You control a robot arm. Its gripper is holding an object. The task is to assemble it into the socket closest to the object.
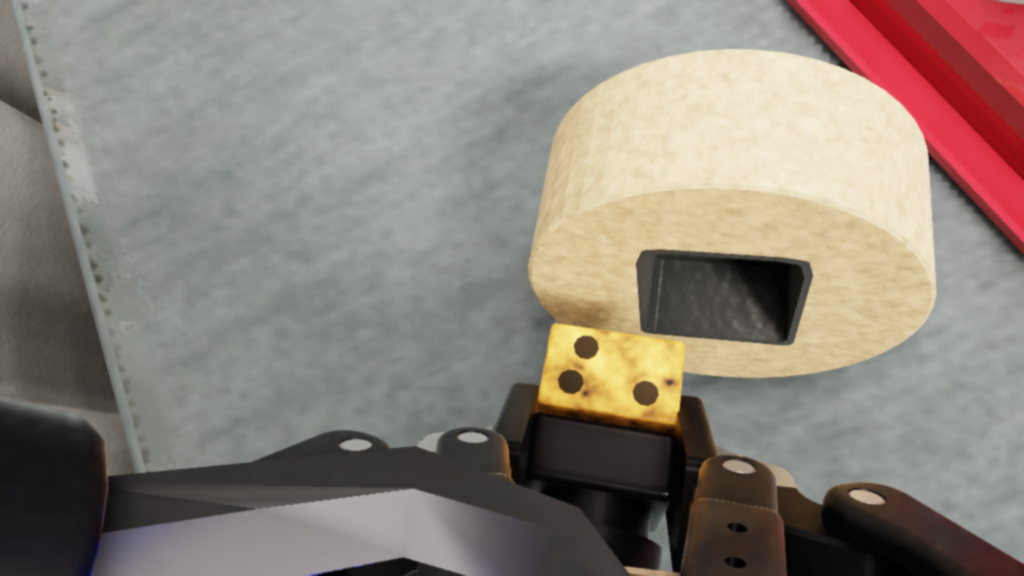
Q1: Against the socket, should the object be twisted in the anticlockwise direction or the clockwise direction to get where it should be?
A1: anticlockwise

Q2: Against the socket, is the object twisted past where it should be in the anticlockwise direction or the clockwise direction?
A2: clockwise

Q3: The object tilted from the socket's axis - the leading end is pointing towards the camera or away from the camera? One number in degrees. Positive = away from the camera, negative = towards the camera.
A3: 0

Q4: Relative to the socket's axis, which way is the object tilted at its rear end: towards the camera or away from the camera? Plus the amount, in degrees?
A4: 0°
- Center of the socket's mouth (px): x=719, y=300
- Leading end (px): x=613, y=361
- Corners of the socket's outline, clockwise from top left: x=642, y=252, x=808, y=263, x=786, y=342, x=647, y=330
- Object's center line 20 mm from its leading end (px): x=601, y=447
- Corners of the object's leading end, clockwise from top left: x=551, y=320, x=686, y=340, x=667, y=398, x=552, y=380
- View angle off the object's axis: 66°
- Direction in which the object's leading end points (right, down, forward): [0.18, -0.87, 0.46]
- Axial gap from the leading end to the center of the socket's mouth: 1.9 cm
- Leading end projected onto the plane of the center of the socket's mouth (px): x=623, y=287
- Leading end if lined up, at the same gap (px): x=713, y=376
